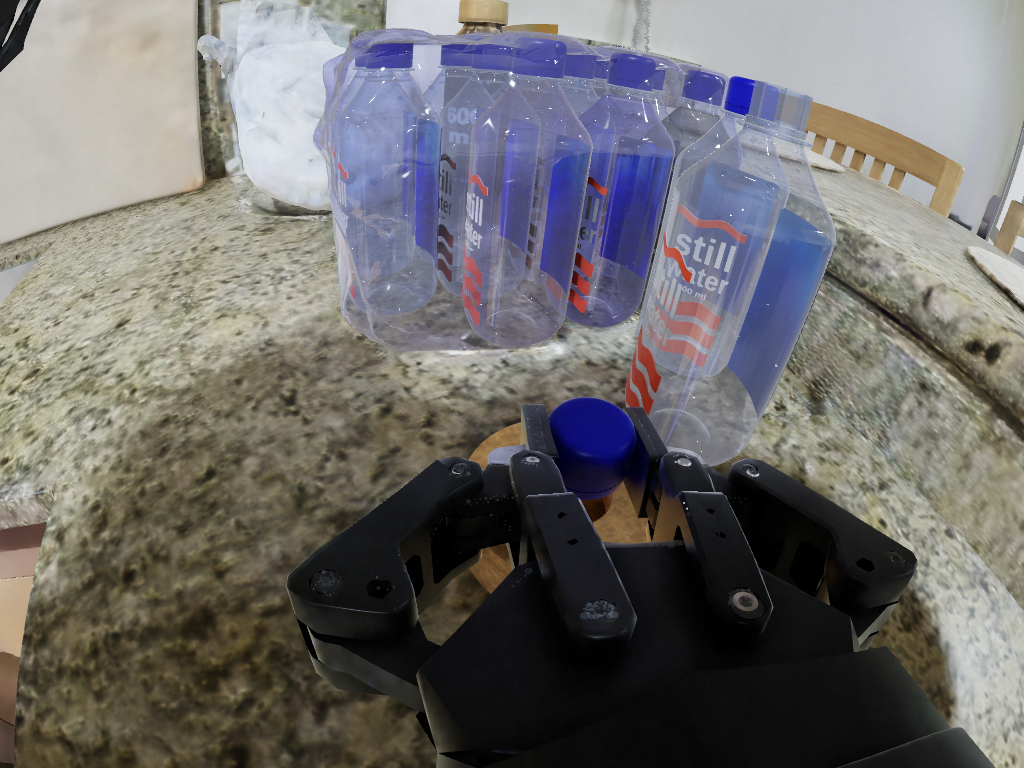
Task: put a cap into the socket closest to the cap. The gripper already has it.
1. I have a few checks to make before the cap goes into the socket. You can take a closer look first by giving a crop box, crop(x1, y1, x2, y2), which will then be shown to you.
crop(500, 390, 730, 620)
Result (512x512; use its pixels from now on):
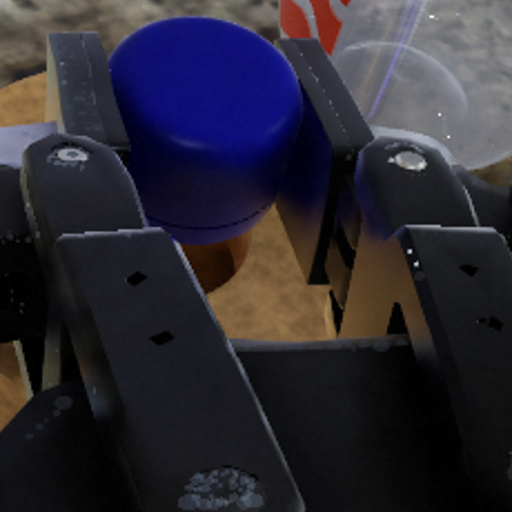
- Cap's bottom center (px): x=184, y=169
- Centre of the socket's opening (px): x=151, y=219
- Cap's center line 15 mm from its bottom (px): x=201, y=101
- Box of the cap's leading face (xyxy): [89, 100, 277, 245]
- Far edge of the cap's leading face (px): x=201, y=103
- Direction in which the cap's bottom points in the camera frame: [-0.06, 0.76, 0.65]
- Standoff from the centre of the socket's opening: 18.2 mm
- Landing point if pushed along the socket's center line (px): x=163, y=243

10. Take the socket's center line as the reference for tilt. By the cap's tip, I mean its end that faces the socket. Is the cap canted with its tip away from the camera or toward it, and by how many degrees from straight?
Tip away from the camera, 3°

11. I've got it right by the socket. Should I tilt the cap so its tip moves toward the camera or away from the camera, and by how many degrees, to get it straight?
Tip toward the camera, 3°

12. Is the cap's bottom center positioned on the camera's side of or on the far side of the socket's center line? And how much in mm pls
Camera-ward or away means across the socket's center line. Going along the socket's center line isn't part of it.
4.4 mm to the camera's side

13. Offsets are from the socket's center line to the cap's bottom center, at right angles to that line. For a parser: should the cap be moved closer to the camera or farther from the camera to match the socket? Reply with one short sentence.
It should be moved farther from the camera.

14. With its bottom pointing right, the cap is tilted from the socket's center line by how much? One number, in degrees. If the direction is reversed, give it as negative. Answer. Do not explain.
+1

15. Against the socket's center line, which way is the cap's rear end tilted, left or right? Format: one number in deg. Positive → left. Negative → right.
+1
